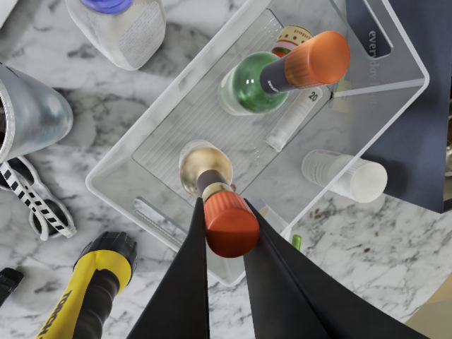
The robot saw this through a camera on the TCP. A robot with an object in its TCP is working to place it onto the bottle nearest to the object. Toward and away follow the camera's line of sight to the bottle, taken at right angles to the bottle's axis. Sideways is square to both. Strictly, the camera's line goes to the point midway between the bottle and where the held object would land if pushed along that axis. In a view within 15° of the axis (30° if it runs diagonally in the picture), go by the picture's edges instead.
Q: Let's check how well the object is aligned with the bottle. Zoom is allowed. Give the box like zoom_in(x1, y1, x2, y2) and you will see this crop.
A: zoom_in(170, 170, 270, 270)
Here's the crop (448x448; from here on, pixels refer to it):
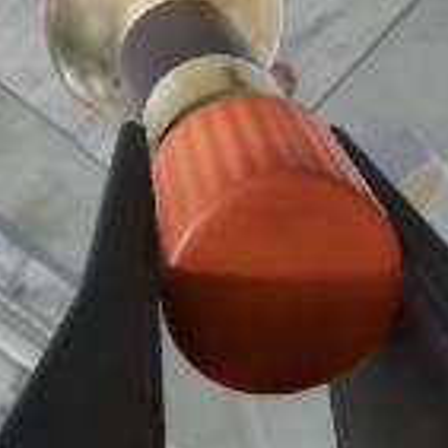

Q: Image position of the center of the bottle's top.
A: (233, 164)

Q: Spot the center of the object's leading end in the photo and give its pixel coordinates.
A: (246, 192)

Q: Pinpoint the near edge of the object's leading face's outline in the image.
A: (206, 103)

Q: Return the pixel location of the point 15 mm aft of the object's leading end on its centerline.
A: (272, 254)

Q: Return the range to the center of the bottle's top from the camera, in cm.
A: 12.7 cm

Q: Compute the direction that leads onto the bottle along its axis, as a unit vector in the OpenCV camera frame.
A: [-0.19, -0.22, 0.96]

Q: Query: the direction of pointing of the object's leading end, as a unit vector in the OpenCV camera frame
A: [-0.18, -0.22, 0.96]

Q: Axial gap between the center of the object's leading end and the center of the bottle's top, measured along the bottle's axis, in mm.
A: 13.2 mm

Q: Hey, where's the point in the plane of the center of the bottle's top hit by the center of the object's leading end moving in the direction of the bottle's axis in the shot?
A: (226, 149)

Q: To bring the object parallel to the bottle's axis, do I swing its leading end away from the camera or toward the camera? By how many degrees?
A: 0°

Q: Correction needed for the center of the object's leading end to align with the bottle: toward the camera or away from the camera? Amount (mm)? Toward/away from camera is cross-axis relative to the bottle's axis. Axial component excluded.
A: Away, 2.2 mm

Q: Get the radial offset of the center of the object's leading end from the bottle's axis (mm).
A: 2.2 mm
